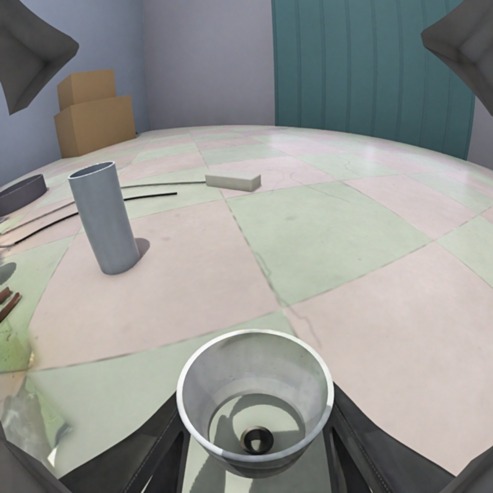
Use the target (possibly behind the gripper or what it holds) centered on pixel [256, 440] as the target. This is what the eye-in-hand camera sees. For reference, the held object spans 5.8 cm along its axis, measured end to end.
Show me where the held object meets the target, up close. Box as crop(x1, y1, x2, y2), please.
crop(140, 313, 320, 493)
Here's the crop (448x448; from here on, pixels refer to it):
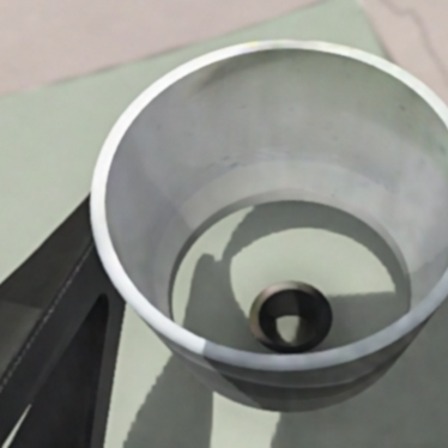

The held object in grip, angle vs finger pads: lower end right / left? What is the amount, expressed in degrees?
Right, 0.1°

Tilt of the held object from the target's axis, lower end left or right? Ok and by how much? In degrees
Right, 0.4°

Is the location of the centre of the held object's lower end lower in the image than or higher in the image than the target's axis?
Higher

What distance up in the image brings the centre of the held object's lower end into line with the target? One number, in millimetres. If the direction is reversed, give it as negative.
-4

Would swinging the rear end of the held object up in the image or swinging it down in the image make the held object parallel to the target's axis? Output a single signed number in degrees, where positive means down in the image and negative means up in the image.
4.0

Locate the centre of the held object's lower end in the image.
(289, 297)

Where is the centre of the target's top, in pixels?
(290, 316)

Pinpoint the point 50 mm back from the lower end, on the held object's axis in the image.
(286, 205)

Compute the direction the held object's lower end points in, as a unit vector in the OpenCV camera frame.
[0.04, 0.87, 0.49]

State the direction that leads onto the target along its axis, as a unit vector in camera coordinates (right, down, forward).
[0.04, 0.84, 0.55]

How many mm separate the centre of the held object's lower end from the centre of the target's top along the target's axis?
Hard to tell from nearly end-on: about 0 to 14 mm. A look from the side would help.

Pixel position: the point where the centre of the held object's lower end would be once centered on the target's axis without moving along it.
(290, 313)

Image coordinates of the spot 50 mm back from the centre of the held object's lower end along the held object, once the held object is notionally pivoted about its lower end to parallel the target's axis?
(289, 226)

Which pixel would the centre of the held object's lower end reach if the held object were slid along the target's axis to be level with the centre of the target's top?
(289, 300)

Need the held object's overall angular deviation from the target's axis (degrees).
4.0°
